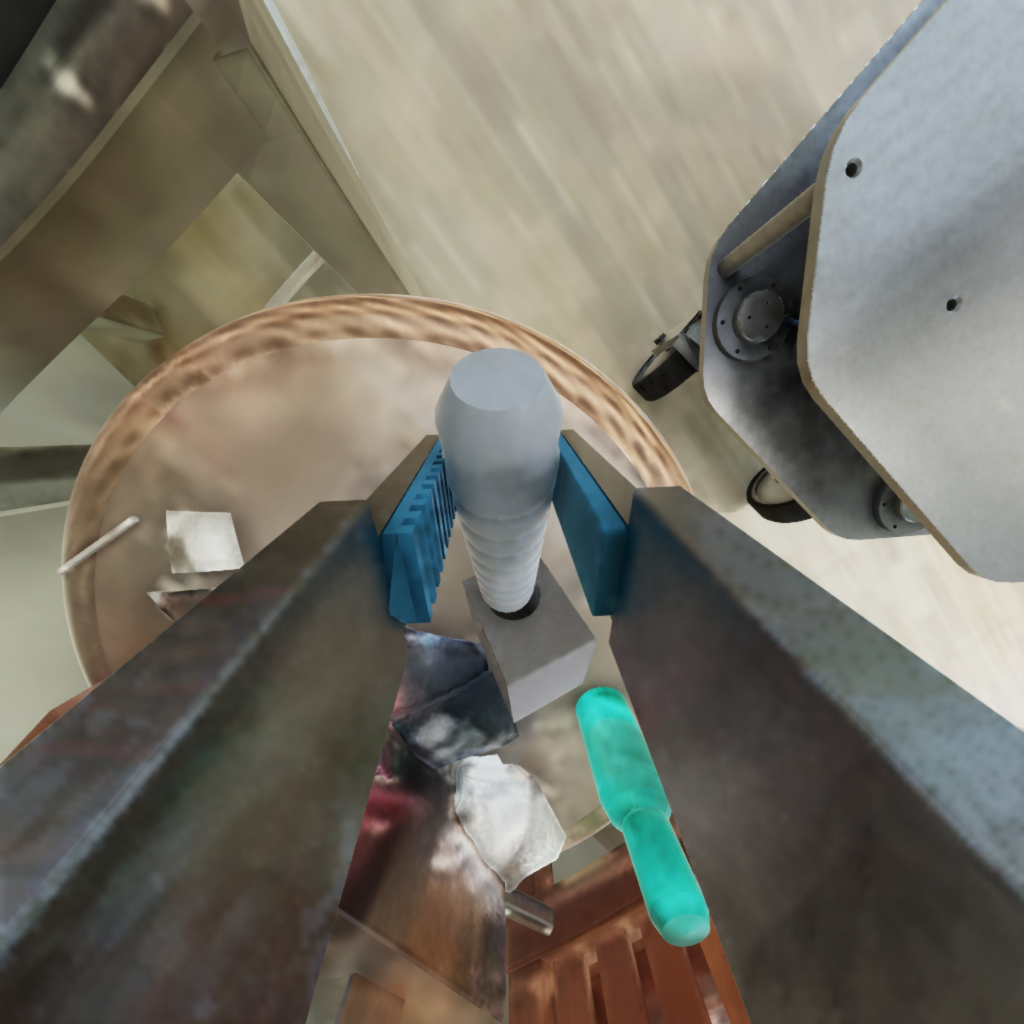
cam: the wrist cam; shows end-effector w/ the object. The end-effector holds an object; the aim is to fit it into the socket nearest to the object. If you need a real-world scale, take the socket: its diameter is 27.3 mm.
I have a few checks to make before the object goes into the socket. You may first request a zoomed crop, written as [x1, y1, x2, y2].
[380, 350, 670, 640]
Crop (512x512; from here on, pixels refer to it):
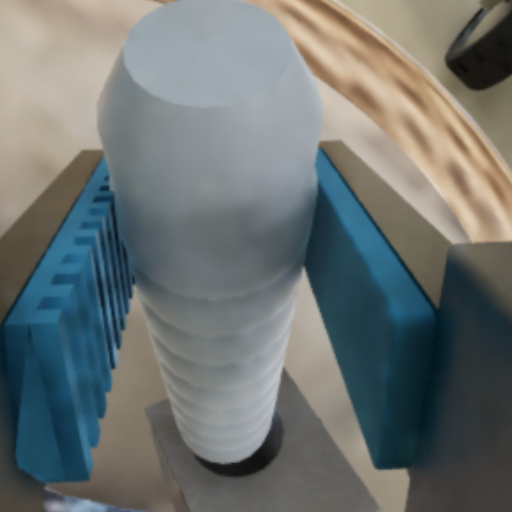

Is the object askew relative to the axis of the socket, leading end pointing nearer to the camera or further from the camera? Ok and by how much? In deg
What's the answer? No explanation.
Further, 16 deg

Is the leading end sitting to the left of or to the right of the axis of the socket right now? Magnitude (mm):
Left, 2.8 mm

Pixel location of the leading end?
(224, 417)

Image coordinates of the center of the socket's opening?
(235, 431)

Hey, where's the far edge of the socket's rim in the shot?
(231, 391)

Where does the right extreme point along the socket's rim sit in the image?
(283, 427)

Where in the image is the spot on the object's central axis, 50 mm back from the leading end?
(220, 344)

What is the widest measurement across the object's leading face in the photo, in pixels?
91 px

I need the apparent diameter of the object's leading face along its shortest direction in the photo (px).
88 px

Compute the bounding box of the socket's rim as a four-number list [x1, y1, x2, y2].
[188, 392, 283, 476]

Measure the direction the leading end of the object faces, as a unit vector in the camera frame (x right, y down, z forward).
[0.00, 0.50, 0.87]

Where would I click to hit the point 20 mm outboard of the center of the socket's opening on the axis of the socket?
(232, 391)

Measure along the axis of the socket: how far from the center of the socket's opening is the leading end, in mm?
7.7 mm

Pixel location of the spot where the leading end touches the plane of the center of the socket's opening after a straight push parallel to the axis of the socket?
(226, 432)
